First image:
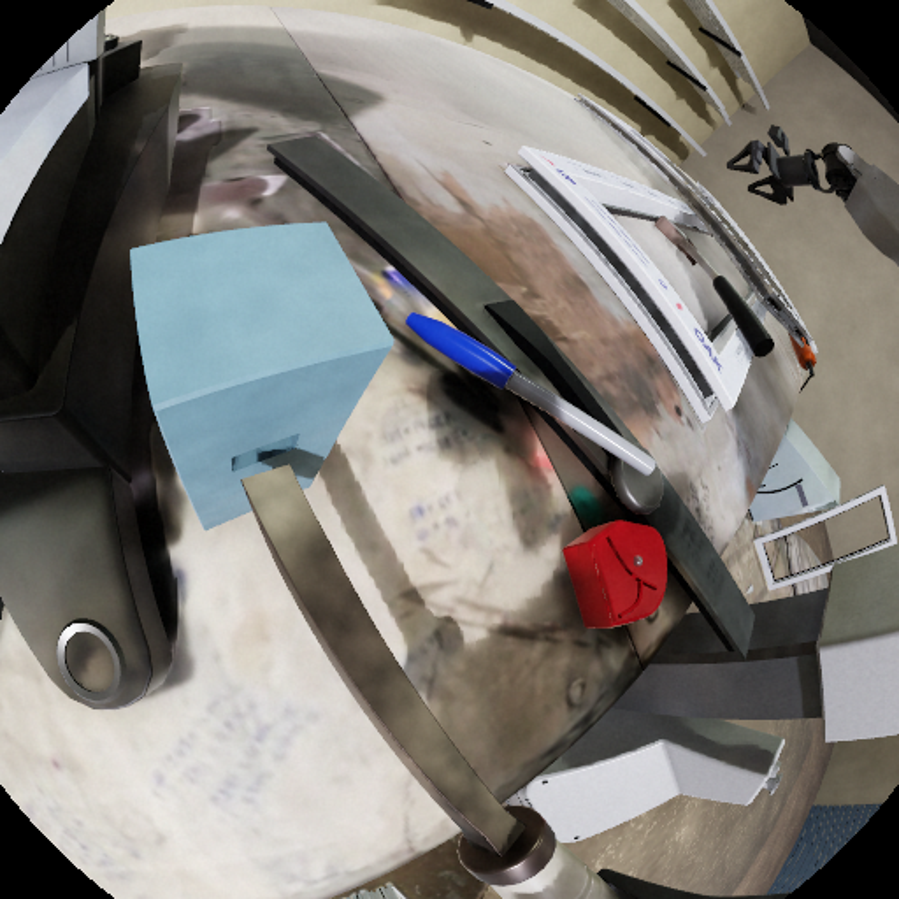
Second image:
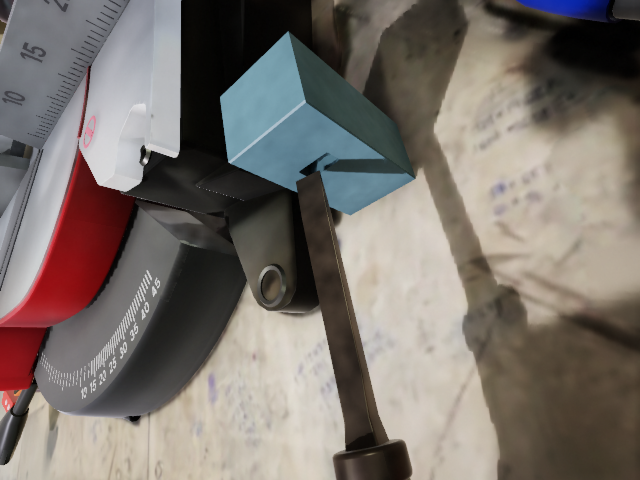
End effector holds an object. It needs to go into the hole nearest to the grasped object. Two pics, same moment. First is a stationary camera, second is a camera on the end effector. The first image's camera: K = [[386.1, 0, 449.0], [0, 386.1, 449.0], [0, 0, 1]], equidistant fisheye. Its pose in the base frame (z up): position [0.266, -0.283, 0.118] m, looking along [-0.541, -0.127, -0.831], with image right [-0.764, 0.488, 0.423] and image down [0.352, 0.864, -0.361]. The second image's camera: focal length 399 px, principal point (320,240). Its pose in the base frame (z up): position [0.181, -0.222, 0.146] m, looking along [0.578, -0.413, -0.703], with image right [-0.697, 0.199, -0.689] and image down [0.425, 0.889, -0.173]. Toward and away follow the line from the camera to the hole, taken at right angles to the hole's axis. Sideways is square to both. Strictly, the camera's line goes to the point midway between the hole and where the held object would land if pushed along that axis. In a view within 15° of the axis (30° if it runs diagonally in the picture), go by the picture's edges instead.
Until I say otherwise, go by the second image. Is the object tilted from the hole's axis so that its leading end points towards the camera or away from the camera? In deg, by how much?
Towards, 1°
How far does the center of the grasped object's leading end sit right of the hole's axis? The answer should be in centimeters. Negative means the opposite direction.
-0.50
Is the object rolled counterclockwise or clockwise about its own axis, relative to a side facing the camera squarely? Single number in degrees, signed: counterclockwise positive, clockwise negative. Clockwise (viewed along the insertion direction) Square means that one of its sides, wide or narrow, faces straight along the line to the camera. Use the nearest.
+23
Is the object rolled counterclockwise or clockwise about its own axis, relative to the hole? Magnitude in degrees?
Clockwise, 12°
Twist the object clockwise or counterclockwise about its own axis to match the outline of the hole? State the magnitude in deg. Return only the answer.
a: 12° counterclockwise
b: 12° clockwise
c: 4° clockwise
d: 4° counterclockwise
a
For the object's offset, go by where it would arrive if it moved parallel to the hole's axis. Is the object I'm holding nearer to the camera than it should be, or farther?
It's nearer than it should be.
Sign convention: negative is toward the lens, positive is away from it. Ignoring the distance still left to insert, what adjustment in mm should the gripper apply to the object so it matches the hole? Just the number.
3.1
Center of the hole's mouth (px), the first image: (265,452)
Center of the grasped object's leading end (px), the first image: (265,472)
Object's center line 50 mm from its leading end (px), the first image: (401,717)
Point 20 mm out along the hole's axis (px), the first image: (308,546)
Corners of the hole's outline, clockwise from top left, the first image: (231,457), (300,432), (294,448), (232,472)
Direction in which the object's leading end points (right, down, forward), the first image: [-0.48, -0.87, 0.13]
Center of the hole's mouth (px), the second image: (319,166)
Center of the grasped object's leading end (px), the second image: (307,176)
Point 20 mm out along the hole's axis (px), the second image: (330,211)
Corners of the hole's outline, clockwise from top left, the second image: (298,172), (327,152), (340,159), (311,178)
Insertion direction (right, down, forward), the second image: [-0.20, -0.89, 0.41]
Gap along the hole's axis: 0.53 cm
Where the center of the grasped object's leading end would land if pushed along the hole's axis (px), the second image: (304,164)
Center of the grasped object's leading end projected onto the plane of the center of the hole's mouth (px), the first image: (254,446)
